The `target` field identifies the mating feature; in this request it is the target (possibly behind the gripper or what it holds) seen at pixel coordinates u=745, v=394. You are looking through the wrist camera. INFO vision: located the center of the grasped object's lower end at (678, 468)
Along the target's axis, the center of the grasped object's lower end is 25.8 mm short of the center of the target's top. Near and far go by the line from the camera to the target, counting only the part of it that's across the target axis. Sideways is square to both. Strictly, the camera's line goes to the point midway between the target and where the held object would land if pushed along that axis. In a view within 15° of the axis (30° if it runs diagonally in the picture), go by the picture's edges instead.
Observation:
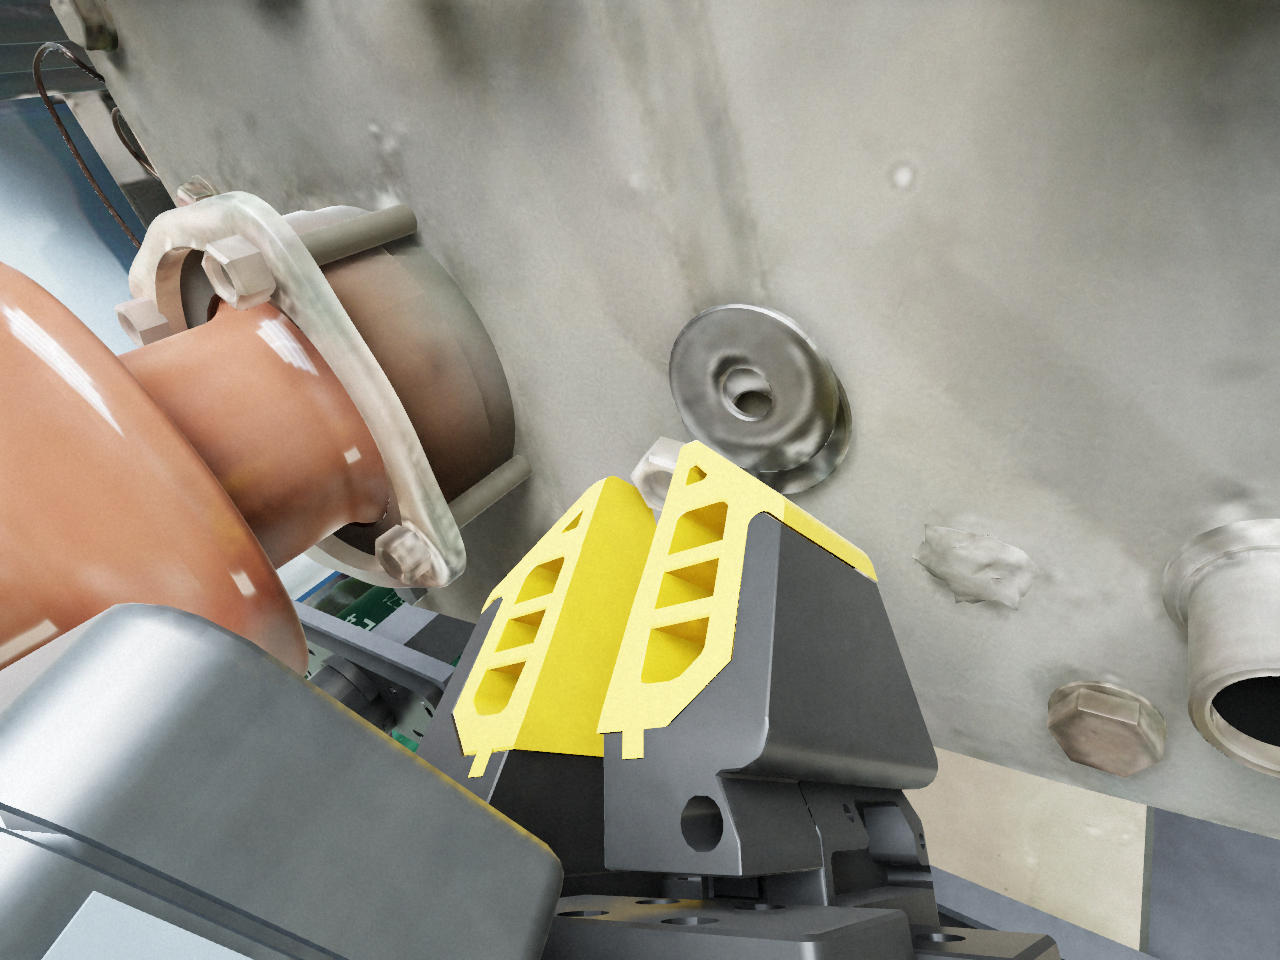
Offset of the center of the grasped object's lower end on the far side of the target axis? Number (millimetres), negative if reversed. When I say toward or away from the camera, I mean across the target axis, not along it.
7.2

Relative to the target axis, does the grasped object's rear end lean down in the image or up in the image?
down

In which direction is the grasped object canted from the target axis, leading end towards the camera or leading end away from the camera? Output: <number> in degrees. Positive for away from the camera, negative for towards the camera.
2

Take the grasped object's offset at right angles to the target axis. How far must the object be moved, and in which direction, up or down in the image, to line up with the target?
1.1 mm up
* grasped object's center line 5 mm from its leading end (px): (670, 482)
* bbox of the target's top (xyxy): [668, 305, 836, 473]
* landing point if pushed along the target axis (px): (732, 414)
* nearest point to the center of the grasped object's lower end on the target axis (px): (692, 448)
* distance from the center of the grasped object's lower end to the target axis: 7.3 mm
